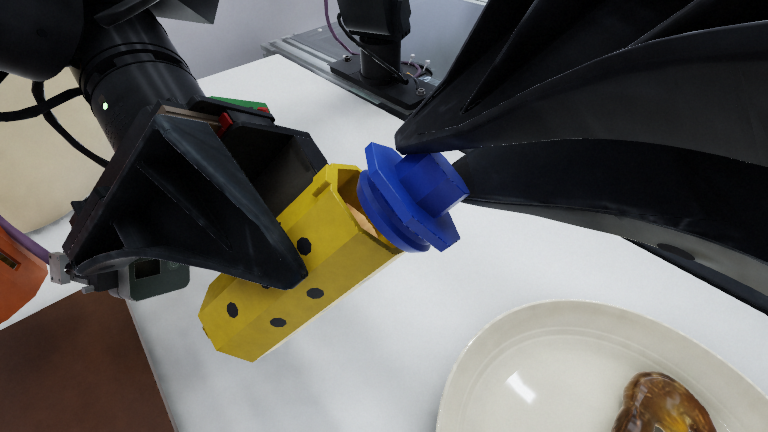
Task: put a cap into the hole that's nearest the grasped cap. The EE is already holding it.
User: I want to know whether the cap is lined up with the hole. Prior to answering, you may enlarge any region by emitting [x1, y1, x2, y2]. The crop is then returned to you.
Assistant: [210, 80, 470, 340]
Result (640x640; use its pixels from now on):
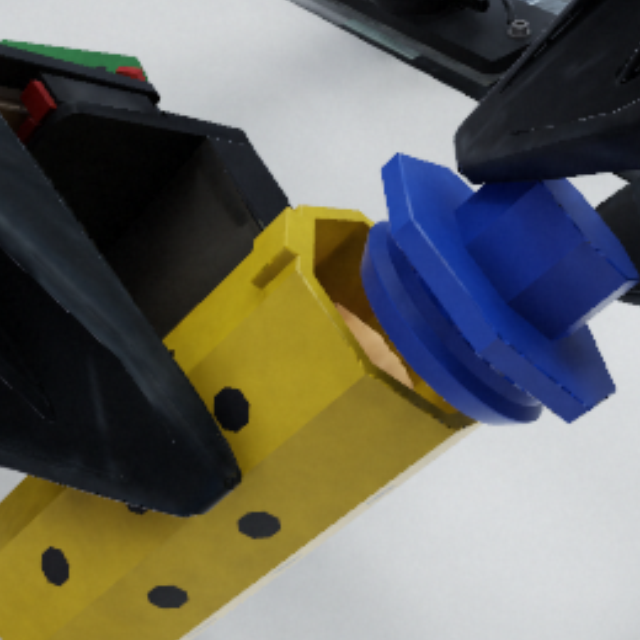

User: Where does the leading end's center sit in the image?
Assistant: (440, 334)

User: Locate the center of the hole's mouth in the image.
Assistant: (403, 311)

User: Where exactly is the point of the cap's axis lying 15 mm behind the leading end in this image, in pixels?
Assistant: (512, 275)

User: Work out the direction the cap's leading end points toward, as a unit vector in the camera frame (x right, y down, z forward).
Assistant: [-0.72, 0.60, 0.36]

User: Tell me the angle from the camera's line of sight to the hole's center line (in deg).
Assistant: 67

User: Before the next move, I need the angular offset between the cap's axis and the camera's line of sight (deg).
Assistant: 70

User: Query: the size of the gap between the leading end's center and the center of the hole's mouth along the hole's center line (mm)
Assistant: 6.9

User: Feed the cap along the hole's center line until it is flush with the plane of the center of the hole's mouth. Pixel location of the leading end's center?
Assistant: (409, 360)

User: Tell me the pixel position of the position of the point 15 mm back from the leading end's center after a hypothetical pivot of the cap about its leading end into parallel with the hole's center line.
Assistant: (511, 276)

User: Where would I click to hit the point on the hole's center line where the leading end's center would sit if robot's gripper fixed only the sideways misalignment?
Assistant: (432, 286)

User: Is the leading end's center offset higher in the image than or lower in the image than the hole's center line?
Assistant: Lower

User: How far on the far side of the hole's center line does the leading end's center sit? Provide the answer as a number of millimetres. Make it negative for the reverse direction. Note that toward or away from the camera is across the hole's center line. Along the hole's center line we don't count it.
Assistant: -10.9

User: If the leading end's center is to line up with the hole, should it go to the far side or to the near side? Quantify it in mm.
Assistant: 10.9 mm to the far side

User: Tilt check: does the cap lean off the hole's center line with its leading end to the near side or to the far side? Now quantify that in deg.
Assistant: 2 degrees to the near side

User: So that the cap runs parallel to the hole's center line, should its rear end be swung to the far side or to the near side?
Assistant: Near side
